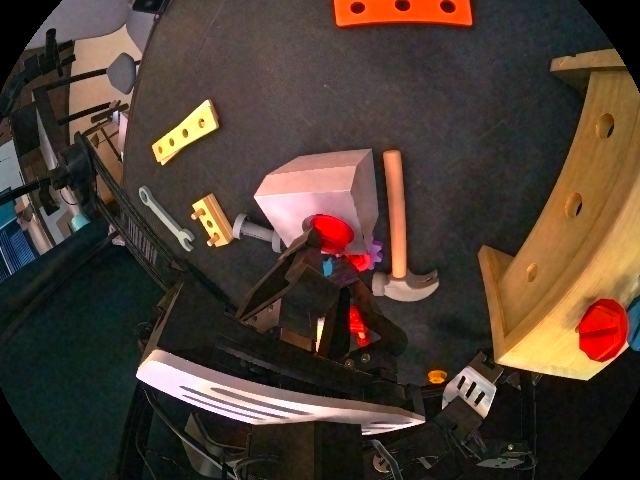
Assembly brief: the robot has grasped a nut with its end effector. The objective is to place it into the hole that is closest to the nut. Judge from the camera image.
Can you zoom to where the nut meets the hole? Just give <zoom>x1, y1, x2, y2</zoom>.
<zoom>240, 150, 370, 280</zoom>
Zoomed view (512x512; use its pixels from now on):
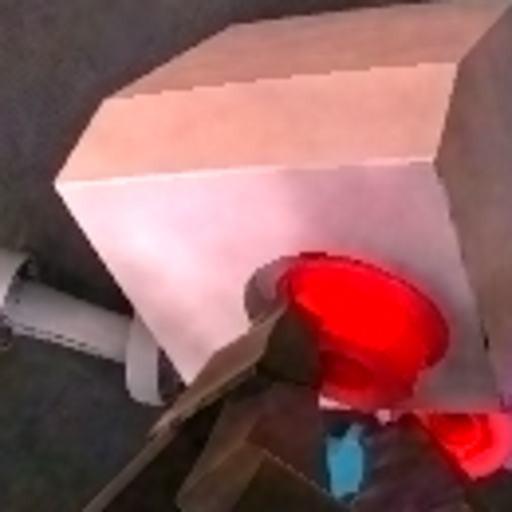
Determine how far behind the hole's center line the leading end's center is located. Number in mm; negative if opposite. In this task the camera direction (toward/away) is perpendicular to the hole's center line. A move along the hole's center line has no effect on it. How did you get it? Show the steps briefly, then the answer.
Leading end at (362, 315), hole at (340, 321)
Gap along the axis ≈ 1.7 mm
Pushed straight in, it lands at (364, 308)
Its miss has a component of 19.1 px toward the viewer
Scale that way ≈ 3.1 px/mm
Offset = 19.1 / 3.1 = 6.2 mm
=> -6.2
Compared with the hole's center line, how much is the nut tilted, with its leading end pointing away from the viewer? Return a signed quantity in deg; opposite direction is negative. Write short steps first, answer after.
If it were straight, the nut would be seen about 54° from end-on
It's seen about 58° from end-on
Its rear end leans 58 - 54 = 4° away from the viewer, so its leading end points toward the viewer
=> -4
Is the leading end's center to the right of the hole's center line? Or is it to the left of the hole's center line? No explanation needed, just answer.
right
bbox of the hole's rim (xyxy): [244, 253, 440, 380]
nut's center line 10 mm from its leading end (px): (345, 359)
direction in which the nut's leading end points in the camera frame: [0.32, -0.82, 0.48]
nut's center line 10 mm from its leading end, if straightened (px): (350, 358)
